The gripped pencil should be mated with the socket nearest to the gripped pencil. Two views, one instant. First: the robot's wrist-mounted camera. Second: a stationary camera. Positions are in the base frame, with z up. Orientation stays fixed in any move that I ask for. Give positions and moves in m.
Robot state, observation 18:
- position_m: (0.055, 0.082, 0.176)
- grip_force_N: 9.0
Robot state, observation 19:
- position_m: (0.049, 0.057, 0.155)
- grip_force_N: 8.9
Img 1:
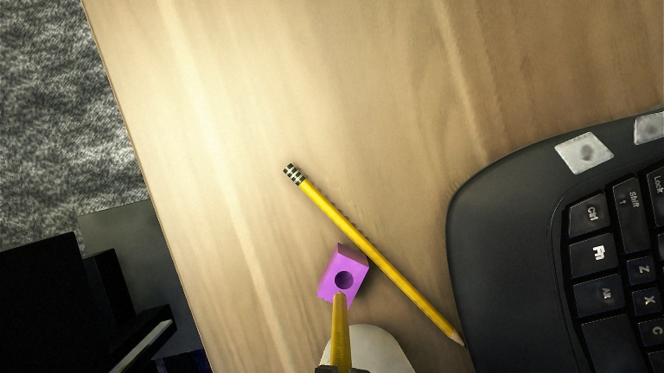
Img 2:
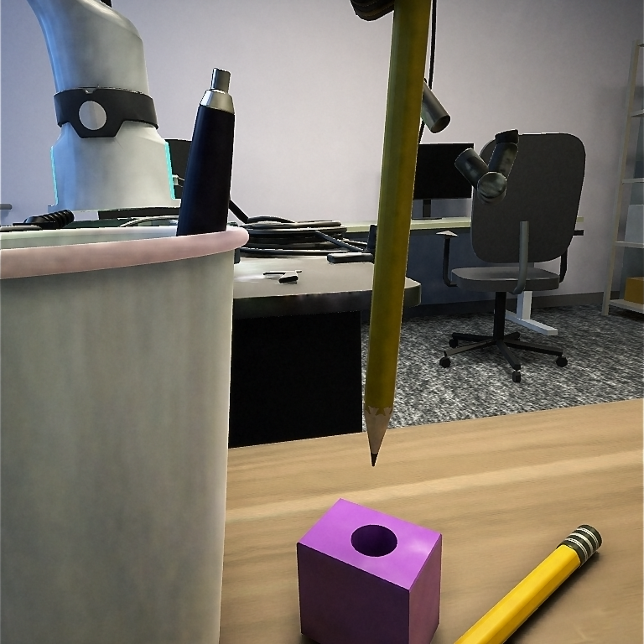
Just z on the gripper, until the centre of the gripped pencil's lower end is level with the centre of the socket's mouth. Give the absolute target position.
(0.049, 0.057, 0.135)
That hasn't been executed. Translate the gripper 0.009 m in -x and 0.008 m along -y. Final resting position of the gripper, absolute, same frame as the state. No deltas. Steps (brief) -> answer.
Now at (0.049, 0.057, 0.155)
Move by (-0.009, -0.008, 0.000)
x: 0.049 - 0.009 = 0.040
y: 0.057 - 0.008 = 0.049
z: 0.155 + 0.000 = 0.155
Answer: (0.040, 0.049, 0.155)
